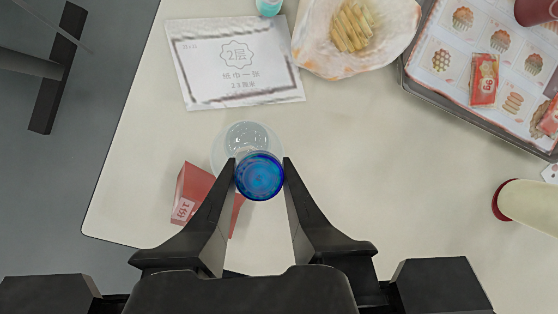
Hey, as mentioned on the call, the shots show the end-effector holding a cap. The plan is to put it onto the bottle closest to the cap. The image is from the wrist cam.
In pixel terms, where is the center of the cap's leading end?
(259, 172)
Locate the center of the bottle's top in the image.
(248, 166)
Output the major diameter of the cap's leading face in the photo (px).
47 px
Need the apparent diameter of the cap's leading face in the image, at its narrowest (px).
45 px
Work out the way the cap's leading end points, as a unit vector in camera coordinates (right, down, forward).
[-0.08, -0.17, 0.98]
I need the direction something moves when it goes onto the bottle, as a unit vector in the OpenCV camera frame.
[-0.14, -0.17, 0.98]
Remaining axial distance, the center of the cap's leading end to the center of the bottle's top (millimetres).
Hard to tell from nearly end-on: roughly 0 to 9 mm. A side view would settle it.
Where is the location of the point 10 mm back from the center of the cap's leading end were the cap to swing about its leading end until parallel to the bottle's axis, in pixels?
(260, 176)
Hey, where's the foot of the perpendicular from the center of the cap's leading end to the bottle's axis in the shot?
(248, 167)
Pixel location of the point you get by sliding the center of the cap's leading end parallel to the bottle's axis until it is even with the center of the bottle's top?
(259, 170)
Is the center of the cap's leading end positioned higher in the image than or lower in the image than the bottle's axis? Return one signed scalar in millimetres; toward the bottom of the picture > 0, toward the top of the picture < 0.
+3.6
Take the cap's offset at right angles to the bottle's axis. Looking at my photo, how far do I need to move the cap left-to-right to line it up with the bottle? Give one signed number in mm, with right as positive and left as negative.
-7.3 mm
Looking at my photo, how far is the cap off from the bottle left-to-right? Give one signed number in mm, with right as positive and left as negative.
+7.3 mm
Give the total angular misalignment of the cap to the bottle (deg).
4°
